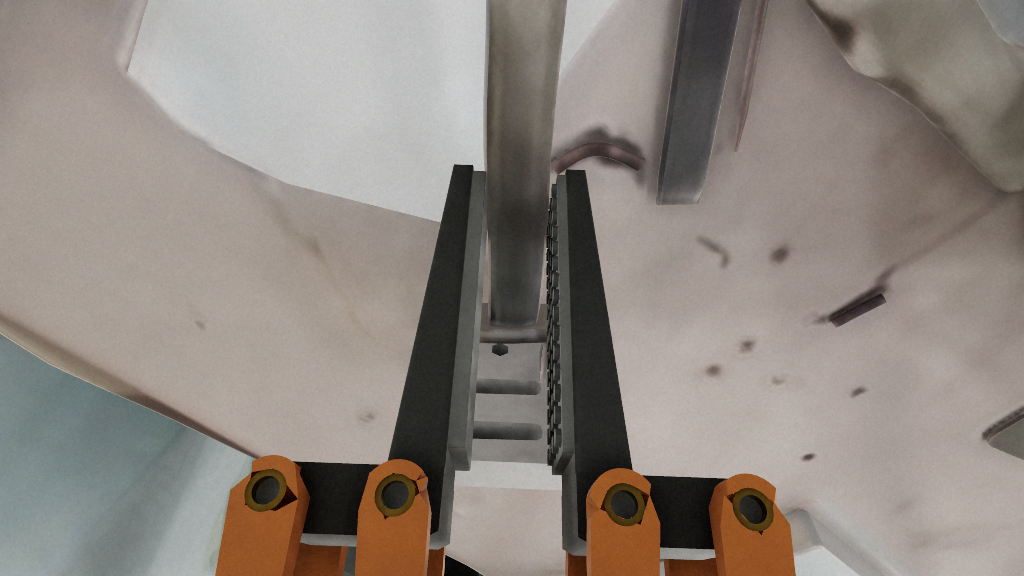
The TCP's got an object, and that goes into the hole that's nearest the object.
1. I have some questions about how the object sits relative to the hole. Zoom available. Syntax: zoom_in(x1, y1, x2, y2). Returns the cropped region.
zoom_in(330, 60, 700, 430)
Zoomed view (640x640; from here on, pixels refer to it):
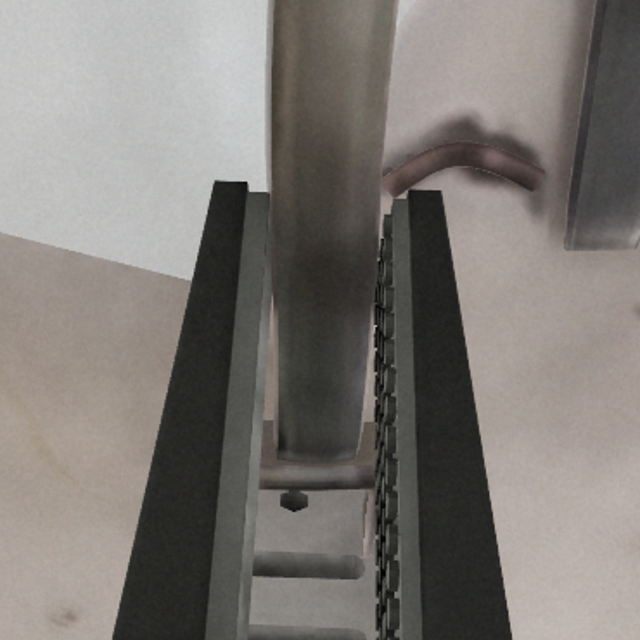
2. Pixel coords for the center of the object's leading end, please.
(305, 555)
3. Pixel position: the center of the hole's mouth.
(291, 565)
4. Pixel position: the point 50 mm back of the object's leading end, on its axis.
(311, 371)
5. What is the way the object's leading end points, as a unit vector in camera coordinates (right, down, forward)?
[-0.03, 0.72, 0.69]
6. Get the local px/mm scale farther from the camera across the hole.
3.8
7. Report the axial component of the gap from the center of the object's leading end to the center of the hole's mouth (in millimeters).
3.1 mm
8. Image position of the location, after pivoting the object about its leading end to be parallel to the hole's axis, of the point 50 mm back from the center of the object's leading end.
(319, 352)
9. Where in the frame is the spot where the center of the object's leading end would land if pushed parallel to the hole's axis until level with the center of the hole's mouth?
(305, 565)
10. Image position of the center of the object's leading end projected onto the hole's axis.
(291, 554)
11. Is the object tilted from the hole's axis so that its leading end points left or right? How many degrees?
Right, 1°
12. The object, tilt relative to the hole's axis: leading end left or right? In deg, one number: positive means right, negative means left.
1
